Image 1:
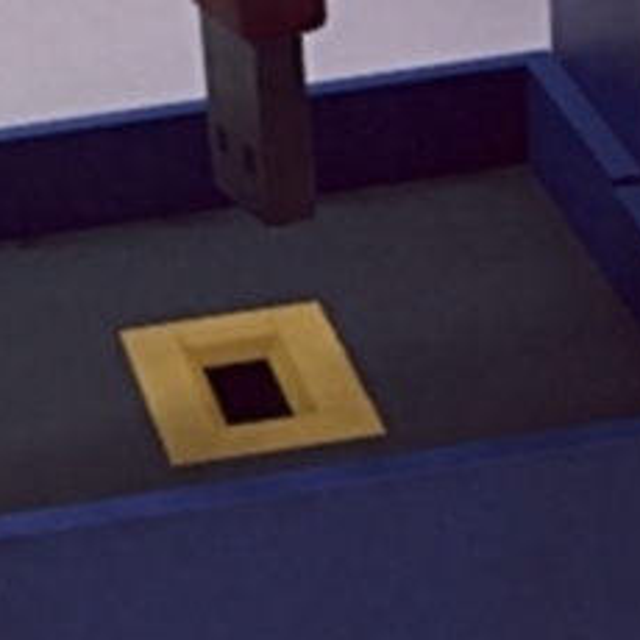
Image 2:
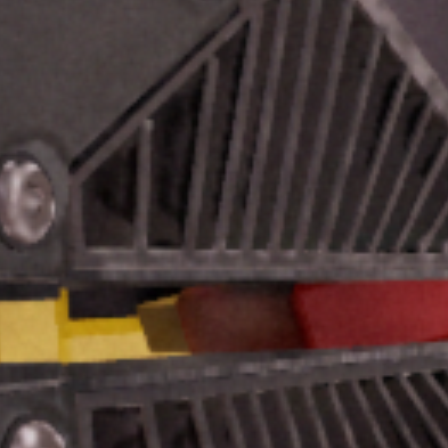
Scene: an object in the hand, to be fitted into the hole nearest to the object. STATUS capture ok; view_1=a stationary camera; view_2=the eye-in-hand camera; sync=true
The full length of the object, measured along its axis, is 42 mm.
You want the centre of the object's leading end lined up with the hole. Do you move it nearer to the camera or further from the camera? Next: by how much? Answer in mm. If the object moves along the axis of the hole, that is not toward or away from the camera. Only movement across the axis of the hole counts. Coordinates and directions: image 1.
0.5 mm nearer
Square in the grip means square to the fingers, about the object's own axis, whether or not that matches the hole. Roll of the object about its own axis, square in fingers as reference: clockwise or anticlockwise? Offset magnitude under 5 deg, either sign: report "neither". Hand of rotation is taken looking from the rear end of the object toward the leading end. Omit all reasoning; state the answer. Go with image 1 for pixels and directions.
anticlockwise
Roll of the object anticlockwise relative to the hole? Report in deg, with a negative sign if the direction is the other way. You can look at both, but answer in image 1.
12
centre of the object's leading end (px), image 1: x=265, y=202
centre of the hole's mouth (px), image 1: x=248, y=379
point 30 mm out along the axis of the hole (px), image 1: x=225, y=44
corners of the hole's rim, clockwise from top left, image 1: x=187, y=349, x=274, y=335, x=311, y=411, x=220, y=425
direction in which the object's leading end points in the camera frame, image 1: [0.11, 0.85, 0.51]
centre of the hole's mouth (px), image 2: x=145, y=286
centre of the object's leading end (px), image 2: x=206, y=312
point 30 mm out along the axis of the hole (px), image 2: x=260, y=285
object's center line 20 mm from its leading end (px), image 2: x=292, y=310
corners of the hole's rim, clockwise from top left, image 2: x=57, y=248, x=224, y=243, x=229, y=322, x=63, y=331
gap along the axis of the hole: 15.8 mm
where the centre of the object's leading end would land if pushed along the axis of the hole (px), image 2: x=148, y=311
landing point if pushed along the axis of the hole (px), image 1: x=276, y=374
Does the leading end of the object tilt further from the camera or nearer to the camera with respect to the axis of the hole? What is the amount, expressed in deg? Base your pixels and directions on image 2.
1 deg nearer
